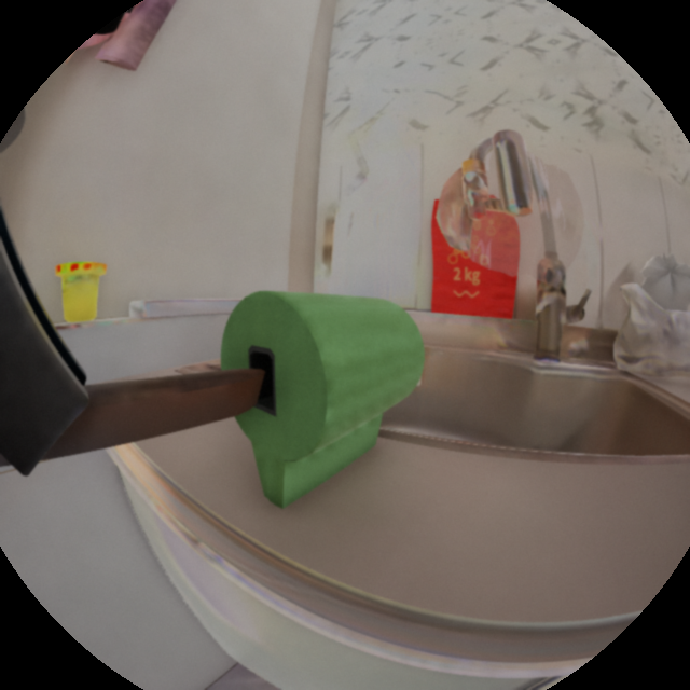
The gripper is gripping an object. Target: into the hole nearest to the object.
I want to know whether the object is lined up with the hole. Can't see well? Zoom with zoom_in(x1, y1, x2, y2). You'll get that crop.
zoom_in(100, 250, 360, 510)
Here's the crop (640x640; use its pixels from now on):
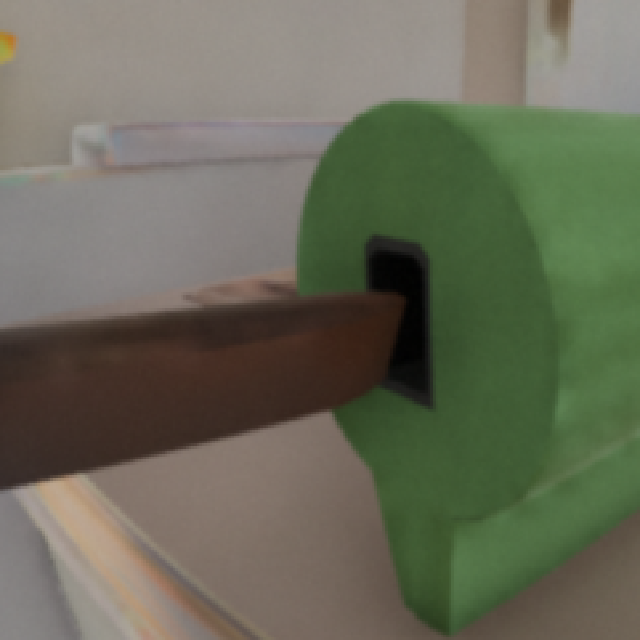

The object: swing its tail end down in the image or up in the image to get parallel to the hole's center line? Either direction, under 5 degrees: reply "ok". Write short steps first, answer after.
Leading end at [396, 336]
30 mm back along its center line: [138, 385]
If it were straight, that would be at [141, 398]
The difference has a component of 13.4 px up in the image
At about 11.26 px/mm, that's 13.4 / 11.26 = 1.2 mm
Its tail end leans asin(1.2 / 30) = 2° that way, so its leading end points down in the image
So: ok

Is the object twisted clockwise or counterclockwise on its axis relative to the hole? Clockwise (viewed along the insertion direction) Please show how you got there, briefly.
Across its leading end, its midline runs from [385, 378] to [408, 292]
Matched to the hole, that would run from [397, 387] to [396, 284]
So it's rolled about 23° clockwise
So: clockwise

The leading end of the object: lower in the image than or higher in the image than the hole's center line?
lower

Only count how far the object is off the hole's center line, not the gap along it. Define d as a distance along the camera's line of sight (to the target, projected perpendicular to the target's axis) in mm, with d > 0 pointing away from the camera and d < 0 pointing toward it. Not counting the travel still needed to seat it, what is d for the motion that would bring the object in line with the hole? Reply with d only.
3.7

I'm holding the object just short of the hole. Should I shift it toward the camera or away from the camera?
I should shift it away from the camera.
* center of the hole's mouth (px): [397, 319]
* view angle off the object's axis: 55 degrees
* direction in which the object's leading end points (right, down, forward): [0.60, -0.06, 0.80]

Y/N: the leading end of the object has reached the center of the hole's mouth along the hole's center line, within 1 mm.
no
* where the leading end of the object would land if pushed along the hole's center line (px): [418, 331]
